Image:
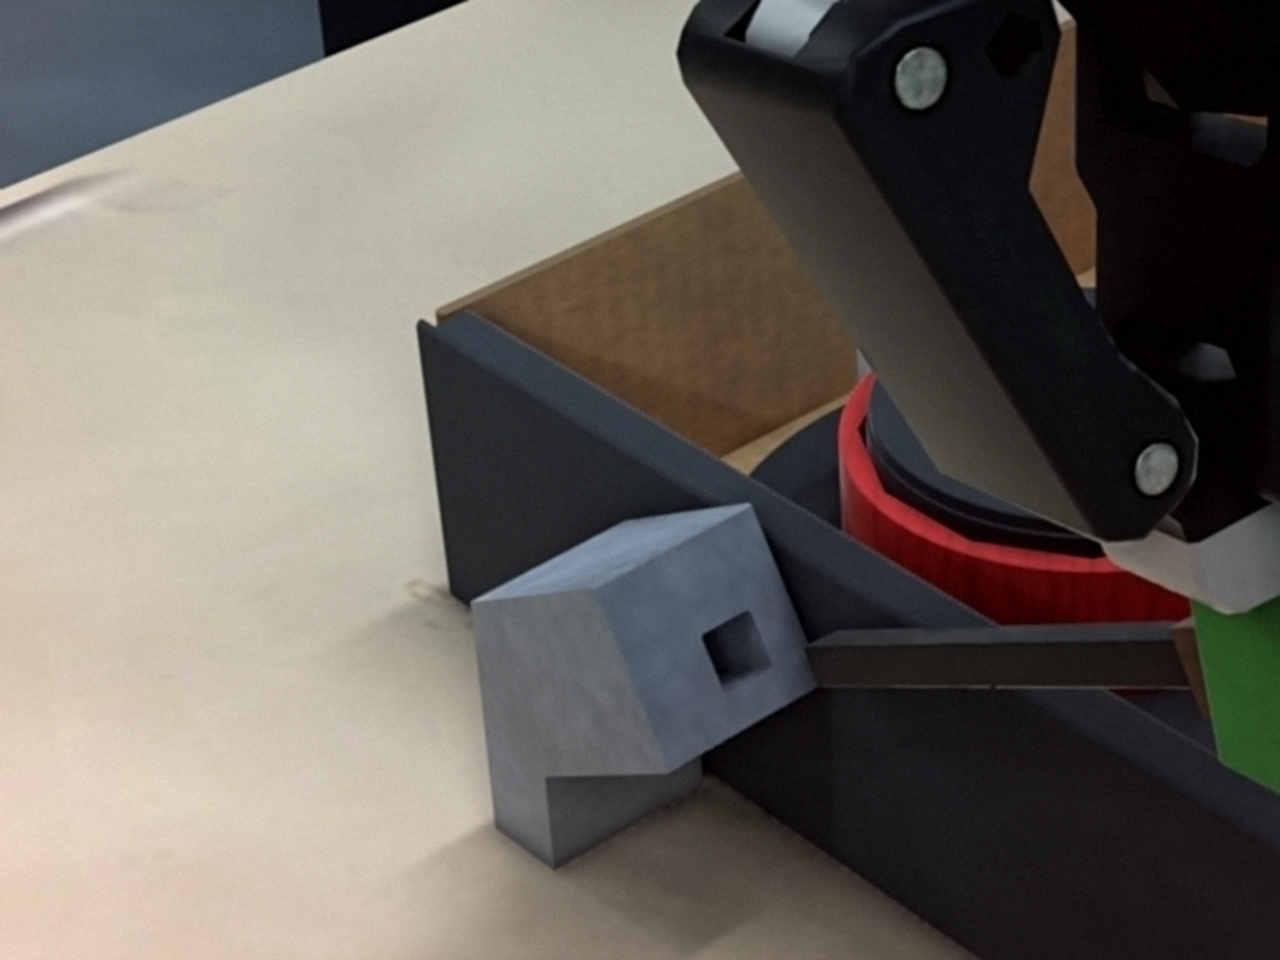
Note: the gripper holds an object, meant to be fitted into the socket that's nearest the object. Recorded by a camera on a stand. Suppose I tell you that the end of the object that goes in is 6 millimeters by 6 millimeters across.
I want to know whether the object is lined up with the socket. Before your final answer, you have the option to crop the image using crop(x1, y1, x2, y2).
crop(580, 510, 970, 900)
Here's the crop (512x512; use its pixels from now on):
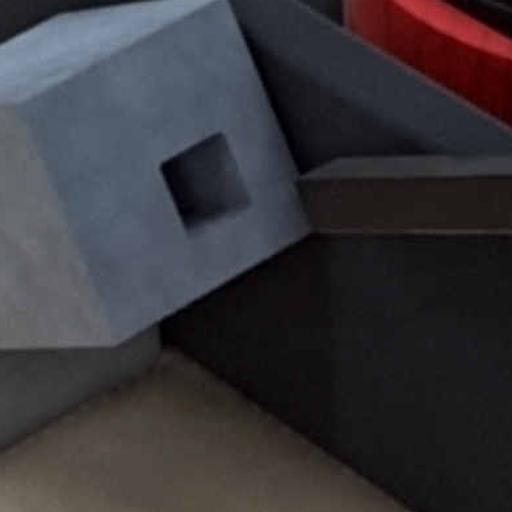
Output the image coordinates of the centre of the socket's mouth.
[206, 185]
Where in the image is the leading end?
[302, 195]
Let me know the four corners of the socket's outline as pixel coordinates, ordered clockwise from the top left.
[157, 164], [222, 129], [254, 206], [190, 242]
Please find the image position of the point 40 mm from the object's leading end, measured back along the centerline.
[479, 193]
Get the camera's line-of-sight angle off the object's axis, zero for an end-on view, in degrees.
26 deg
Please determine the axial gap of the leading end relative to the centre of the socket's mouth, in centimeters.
1.53 cm
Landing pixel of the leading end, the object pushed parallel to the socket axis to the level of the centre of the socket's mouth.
[223, 201]
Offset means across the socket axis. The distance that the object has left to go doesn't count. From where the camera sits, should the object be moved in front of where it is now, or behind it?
in front
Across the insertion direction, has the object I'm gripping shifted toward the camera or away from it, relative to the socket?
It has shifted away from the camera.
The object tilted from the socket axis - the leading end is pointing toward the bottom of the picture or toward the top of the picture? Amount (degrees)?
up, 1 deg
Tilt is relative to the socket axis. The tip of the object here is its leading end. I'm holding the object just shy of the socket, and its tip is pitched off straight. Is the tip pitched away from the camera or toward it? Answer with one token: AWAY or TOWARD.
AWAY
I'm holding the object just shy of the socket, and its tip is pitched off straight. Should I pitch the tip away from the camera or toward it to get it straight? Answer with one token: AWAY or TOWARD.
TOWARD
